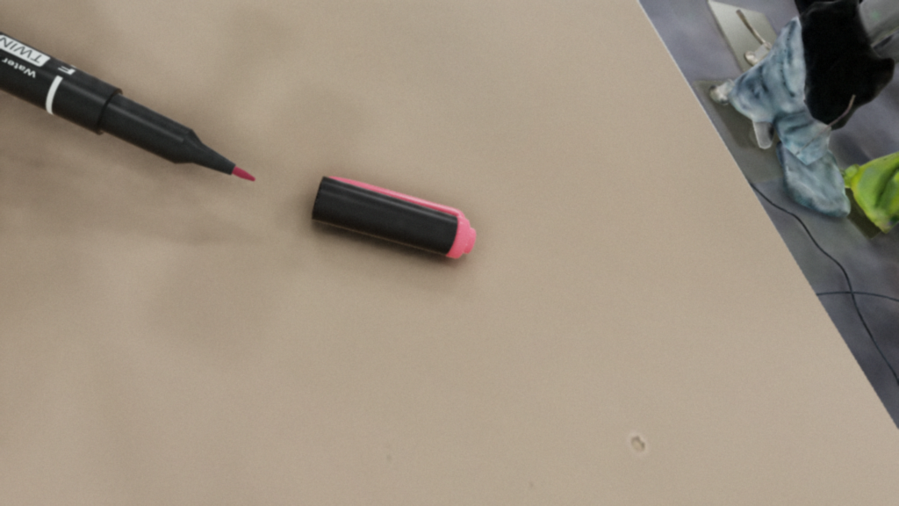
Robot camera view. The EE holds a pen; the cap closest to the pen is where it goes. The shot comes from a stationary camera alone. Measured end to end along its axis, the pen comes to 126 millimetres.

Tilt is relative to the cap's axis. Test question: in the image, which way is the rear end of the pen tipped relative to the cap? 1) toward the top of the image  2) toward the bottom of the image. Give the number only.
1
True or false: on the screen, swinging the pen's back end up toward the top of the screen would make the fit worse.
True
